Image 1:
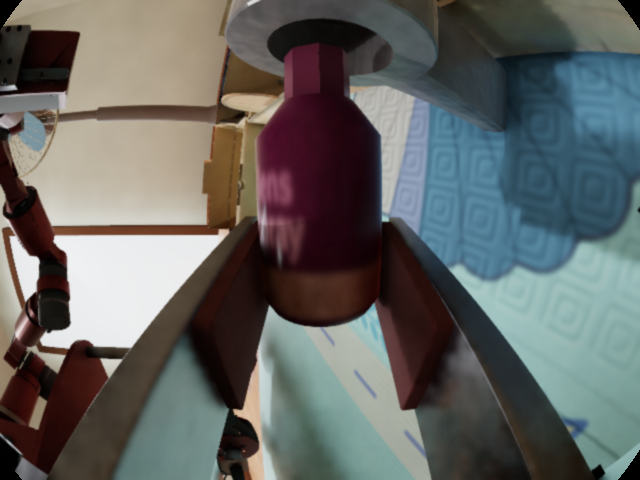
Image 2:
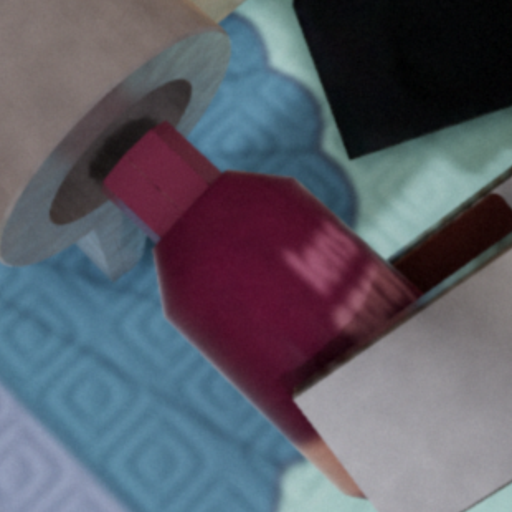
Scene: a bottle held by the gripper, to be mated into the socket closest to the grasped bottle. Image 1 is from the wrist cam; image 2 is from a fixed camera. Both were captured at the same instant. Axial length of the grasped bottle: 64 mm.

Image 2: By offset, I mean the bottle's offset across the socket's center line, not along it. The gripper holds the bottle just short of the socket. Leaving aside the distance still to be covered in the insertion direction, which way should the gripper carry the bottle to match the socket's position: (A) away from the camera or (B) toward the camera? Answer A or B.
A
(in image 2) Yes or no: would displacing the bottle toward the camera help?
No
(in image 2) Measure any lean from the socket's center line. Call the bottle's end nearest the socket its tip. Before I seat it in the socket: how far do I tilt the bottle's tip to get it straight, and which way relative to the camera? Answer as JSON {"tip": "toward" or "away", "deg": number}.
{"tip": "away", "deg": 8}
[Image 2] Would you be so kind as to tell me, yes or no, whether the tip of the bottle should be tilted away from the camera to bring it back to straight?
Yes
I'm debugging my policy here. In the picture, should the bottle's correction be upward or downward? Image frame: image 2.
Downward
